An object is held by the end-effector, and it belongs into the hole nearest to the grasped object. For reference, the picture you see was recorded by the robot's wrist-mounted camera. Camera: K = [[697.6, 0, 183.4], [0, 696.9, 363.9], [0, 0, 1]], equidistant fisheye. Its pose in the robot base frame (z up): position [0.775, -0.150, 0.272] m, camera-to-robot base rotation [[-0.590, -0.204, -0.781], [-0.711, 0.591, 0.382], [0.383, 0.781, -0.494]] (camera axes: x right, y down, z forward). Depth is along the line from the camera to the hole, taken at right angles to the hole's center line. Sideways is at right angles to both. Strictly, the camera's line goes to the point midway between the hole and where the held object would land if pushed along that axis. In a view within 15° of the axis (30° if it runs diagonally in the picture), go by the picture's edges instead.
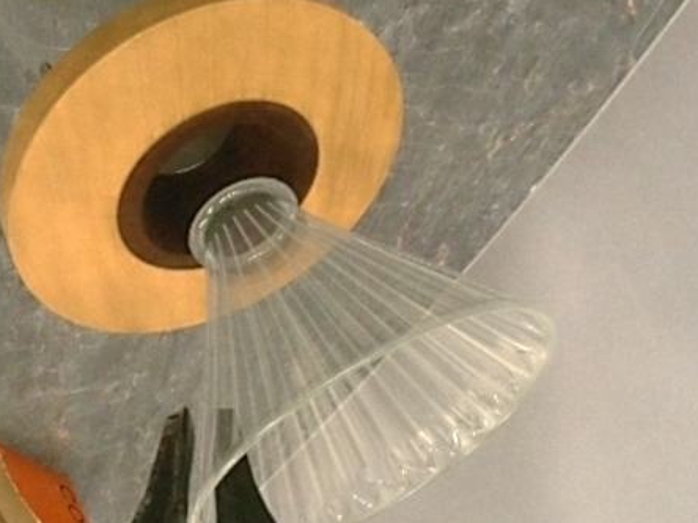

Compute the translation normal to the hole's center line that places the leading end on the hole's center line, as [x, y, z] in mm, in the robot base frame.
[10.6, -2.7, 0.0]
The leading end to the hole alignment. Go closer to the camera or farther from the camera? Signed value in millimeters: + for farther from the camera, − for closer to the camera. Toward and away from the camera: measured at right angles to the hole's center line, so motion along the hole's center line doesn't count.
-10.9
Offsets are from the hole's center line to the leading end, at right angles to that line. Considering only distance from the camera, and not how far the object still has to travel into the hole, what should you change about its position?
Move it closer to the camera
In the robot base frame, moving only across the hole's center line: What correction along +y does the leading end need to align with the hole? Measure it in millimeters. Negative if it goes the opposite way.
-2.7
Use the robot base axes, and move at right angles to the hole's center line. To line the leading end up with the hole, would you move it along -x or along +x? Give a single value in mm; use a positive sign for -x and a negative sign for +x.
-10.6
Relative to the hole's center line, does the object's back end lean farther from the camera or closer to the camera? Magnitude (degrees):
Closer, 3 deg
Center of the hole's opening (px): [222, 192]
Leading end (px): [242, 223]
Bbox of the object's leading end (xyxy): [188, 176, 294, 265]
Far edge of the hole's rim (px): [250, 234]
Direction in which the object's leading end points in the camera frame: [-0.37, -0.76, 0.54]
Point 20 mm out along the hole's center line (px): [254, 242]
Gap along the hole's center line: 4.3 mm
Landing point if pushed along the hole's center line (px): [236, 213]
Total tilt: 3 deg
